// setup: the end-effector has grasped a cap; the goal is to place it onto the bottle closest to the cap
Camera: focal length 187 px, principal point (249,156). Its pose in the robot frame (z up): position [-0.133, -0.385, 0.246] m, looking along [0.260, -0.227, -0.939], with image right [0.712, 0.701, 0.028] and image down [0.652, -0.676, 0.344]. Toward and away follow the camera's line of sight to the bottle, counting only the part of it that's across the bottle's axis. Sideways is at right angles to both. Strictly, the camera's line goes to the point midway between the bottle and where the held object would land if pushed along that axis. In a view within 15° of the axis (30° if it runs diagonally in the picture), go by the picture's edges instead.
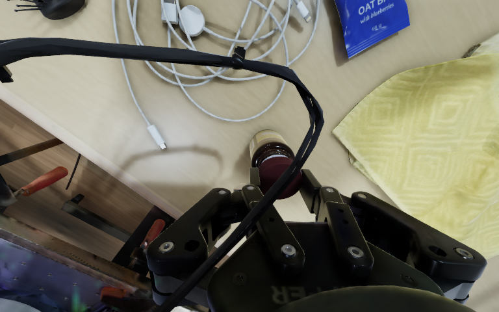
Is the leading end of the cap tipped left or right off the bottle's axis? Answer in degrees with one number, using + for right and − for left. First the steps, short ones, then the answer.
Leading end at (278,175)
10 mm back along its center line: (279,182)
If it were straight, that would be at (280,180)
The difference has a component of 1.2 px left
At about 1.16 px/mm, that's 1.2 / 1.16 = 1.0 mm
Its back end leans asin(1.0 / 10) = 6° that way, so its leading end points right
Answer: 6

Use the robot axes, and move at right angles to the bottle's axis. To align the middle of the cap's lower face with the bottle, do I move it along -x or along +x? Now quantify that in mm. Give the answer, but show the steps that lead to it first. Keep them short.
Move right ≈ 0.1 mm, along [0.40, 0.92, 0.00]
Move farther from the camera ≈ -0.2 mm, along [0.92, -0.40, 0.00]
x: 0.1 × 0.4 + -0.2 × 0.92 = -0.1 mm
Answer: 0.1 mm -x

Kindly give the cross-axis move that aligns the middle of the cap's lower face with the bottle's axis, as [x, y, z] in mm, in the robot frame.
[-0.2, 0.2, 0.0]

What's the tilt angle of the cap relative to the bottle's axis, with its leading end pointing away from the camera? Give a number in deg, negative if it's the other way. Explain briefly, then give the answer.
Leading end at (278,175)
10 mm back along its center line: (279,182)
If it were straight, that would be at (280,180)
The difference has a component of 1.8 px farther from the camera
At about 1.02 px/mm, that's 1.8 / 1.02 = 1.8 mm
Its back end leans asin(1.8 / 10) = 10° that way, so its leading end points closer to the camera
Answer: -10

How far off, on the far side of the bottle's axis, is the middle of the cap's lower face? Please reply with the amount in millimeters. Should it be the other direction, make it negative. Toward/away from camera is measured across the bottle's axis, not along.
0.2
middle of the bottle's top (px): (277,172)
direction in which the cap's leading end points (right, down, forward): [0.00, -0.53, 0.85]
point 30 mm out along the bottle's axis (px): (283,188)
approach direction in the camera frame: [-0.03, -0.34, 0.94]
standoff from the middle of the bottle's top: 5.5 mm
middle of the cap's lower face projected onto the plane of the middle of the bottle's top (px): (277,172)
